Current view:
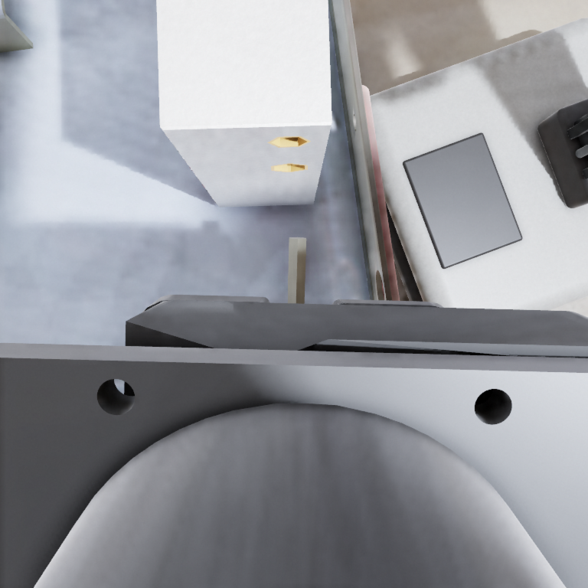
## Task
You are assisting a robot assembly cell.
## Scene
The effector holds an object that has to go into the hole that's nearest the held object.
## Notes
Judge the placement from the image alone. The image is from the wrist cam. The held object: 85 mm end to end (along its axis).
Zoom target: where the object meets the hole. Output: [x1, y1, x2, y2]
[170, 130, 360, 320]
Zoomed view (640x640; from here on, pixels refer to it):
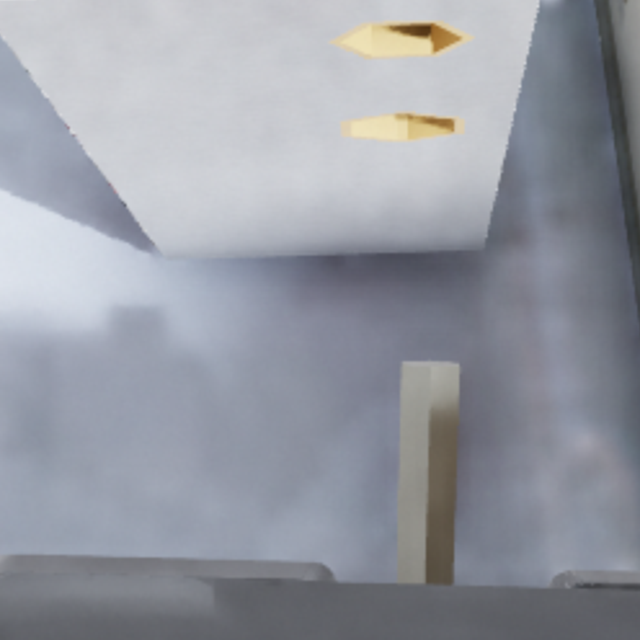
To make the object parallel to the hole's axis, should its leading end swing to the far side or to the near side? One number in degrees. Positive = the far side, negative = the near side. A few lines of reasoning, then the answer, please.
If it were straight, the object would be seen about 83° from end-on
It's seen about 95° from end-on
Its rear end leans 95 - 83 = 12° to the far side, so its leading end points to the near side
=> 12
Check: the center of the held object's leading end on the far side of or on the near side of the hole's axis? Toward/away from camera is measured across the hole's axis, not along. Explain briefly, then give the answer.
Leading end at (430, 363), hole at (402, 127)
Gap along the axis ≈ 18.8 mm
Pushed straight in, it lands at (423, 132)
Its miss has a component of 5.1 px to the far side
Scale that way ≈ 2.98 px/mm
Offset = 5.1 / 2.98 = 1.7 mm
=> far side
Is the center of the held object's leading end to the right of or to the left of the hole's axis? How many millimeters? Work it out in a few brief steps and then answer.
Leading end at (430, 363), hole at (402, 127)
Gap along the axis ≈ 18.8 mm
Pushed straight in, it lands at (423, 132)
Its miss has a component of 20.5 px right
Scale that way ≈ 12.4 px/mm
Offset = 20.5 / 12.4 = 1.7 mm
=> right, 1.7 mm
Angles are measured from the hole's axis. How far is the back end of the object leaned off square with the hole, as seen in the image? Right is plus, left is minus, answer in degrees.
-4°
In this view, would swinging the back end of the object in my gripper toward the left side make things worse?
Yes
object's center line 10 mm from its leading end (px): (425, 485)
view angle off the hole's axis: 76°
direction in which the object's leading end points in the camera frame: [0.04, -0.98, -0.19]
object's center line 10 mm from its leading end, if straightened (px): (434, 486)
